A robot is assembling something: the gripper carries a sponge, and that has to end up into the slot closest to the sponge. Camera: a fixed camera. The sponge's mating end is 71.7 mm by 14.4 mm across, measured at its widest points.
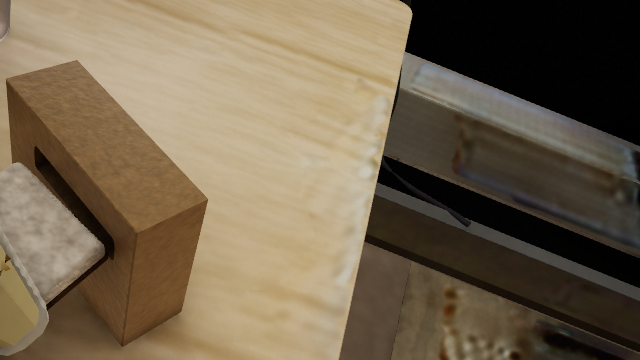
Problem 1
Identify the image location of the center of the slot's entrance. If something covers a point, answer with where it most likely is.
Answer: (72, 201)
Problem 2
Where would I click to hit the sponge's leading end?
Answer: (64, 205)
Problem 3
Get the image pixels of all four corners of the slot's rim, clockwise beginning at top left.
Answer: (33, 143), (115, 241), (113, 262), (34, 166)
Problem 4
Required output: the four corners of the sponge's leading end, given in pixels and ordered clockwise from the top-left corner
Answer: (19, 158), (104, 242), (112, 253), (29, 171)
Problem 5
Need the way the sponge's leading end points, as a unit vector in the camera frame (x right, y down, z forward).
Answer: [0.68, -0.64, 0.37]
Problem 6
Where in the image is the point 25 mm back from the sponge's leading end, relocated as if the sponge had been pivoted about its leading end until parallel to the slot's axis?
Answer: (15, 225)
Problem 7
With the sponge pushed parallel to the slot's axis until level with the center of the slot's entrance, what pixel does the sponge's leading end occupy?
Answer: (73, 201)
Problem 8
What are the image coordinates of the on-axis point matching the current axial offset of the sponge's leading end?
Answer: (64, 204)
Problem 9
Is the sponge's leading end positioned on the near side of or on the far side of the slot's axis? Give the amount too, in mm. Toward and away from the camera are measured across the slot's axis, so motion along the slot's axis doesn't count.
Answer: near side, 0.1 mm
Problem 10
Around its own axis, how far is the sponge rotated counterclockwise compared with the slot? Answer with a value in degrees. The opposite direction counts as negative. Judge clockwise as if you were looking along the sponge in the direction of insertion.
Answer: 1.5
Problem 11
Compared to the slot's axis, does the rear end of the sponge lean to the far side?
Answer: yes
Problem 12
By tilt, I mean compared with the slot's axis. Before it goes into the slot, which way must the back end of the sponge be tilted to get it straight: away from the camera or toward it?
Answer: The back end must be tilted 14.7° toward the camera.
